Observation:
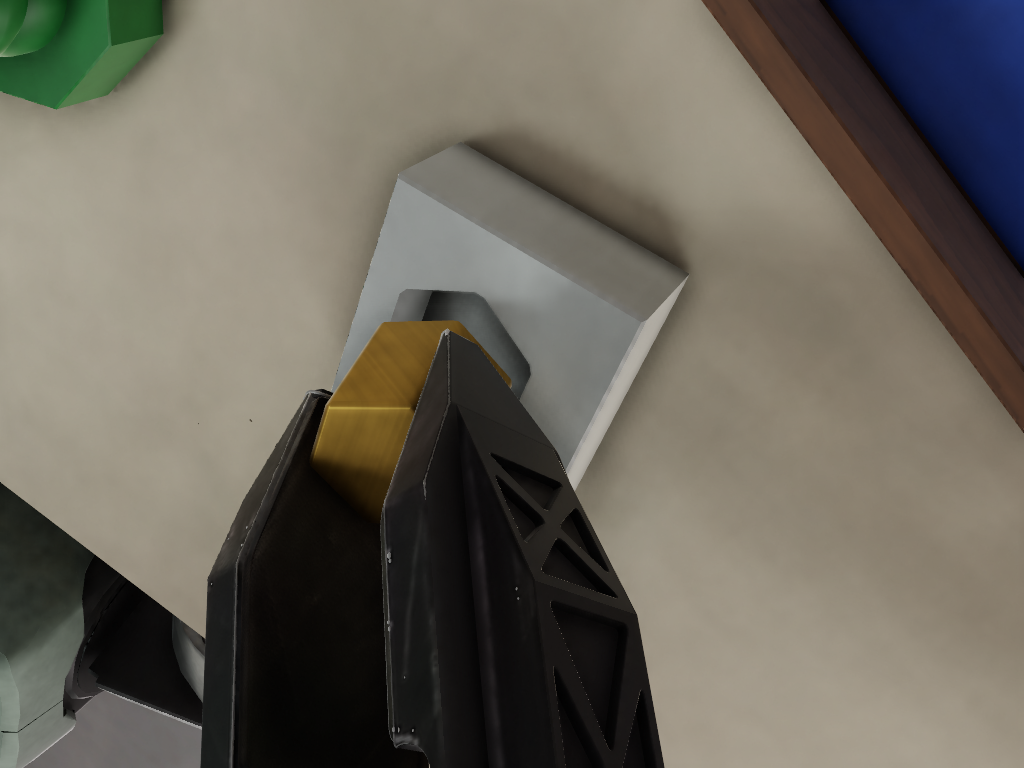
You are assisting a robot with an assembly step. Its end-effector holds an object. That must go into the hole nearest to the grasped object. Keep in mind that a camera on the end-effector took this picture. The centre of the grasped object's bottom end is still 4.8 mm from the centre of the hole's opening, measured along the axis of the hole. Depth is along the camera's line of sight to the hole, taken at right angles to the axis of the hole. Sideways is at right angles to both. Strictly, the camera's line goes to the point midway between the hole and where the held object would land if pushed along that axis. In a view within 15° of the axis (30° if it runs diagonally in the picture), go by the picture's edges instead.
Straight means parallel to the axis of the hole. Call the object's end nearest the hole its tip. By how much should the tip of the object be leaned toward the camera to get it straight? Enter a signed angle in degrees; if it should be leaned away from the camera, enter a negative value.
2°
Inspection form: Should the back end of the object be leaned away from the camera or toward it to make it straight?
The back end should be leaned 2° away from the camera.
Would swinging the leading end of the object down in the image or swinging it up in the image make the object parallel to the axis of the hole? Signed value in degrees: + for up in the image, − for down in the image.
-14
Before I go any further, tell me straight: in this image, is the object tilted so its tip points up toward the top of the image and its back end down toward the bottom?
Yes
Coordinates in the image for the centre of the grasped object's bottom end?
(436, 379)
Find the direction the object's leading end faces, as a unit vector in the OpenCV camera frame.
[0.26, -0.57, 0.78]
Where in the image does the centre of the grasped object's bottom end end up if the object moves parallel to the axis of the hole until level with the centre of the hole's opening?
(453, 364)
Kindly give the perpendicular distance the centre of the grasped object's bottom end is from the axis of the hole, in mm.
0 mm
